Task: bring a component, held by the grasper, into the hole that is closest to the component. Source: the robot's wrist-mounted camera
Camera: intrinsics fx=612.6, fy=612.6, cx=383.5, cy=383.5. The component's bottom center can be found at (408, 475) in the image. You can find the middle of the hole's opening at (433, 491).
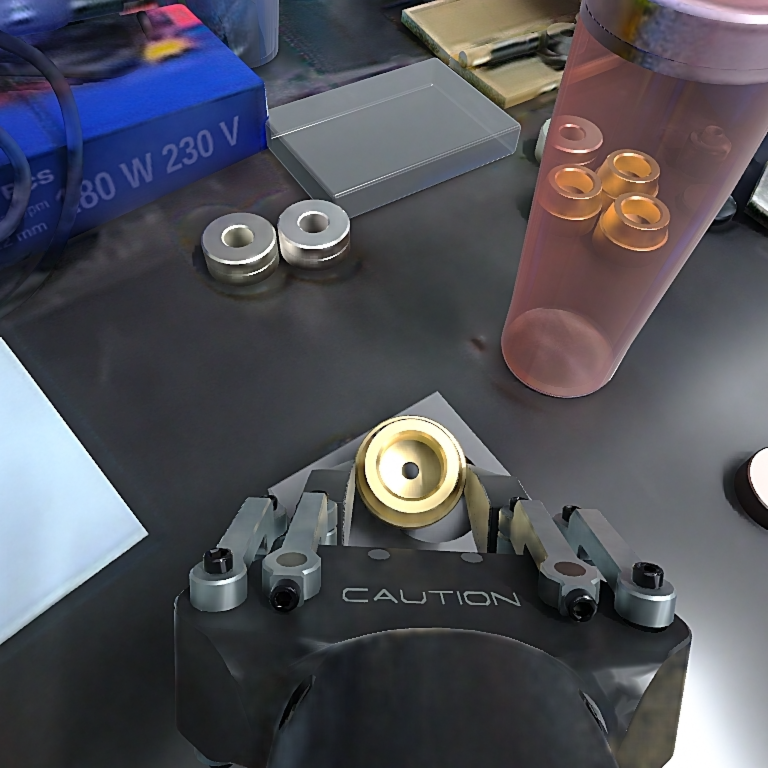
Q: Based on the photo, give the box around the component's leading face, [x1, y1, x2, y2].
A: [355, 423, 461, 530]

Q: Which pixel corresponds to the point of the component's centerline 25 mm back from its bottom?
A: (411, 465)

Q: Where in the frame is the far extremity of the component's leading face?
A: (419, 424)

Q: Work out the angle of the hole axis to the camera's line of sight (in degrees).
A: 25°

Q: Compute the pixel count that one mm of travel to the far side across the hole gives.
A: 2.3

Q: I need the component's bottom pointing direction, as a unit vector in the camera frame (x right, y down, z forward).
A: [0.00, 0.27, 0.96]

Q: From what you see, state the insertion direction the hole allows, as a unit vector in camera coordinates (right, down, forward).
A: [-0.04, 0.56, 0.83]

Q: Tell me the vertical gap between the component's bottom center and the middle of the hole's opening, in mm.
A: 9.2 mm

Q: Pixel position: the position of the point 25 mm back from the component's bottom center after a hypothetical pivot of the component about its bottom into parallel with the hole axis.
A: (413, 443)

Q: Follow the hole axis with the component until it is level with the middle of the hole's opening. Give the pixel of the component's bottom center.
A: (407, 485)

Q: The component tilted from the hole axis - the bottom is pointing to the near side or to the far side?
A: far side

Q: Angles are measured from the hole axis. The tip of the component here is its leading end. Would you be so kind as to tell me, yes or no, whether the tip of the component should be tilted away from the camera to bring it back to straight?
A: No

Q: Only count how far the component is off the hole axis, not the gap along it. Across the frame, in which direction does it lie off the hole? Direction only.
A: left

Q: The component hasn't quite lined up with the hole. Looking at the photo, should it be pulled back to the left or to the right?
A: It should be pulled back to the right.
